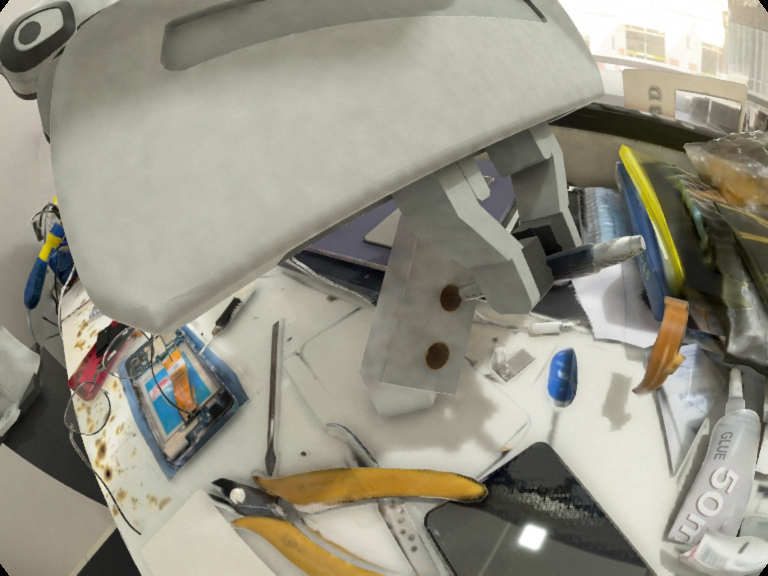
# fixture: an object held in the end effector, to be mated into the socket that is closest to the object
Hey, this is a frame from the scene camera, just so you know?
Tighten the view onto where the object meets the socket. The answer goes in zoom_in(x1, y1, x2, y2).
zoom_in(410, 220, 510, 320)
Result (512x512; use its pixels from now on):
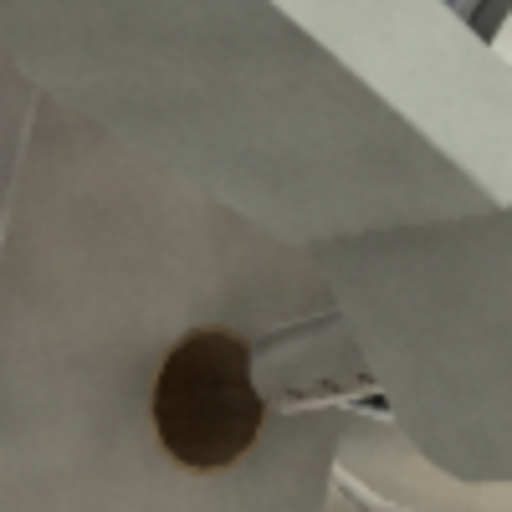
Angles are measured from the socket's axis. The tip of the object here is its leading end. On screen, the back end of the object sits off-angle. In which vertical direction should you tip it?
Down
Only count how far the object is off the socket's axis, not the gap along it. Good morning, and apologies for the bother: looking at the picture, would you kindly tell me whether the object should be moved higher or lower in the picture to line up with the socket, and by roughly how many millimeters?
Lower, by 2.3 mm
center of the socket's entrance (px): (210,401)
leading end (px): (278,371)
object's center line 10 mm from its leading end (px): (349,352)
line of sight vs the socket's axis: 38°
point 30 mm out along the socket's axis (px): (449,392)
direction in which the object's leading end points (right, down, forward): [-0.36, 0.16, 0.92]
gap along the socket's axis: 9.3 mm
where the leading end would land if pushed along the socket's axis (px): (213,375)
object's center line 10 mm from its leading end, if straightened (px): (357,367)
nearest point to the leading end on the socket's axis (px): (276,398)
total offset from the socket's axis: 2.3 mm
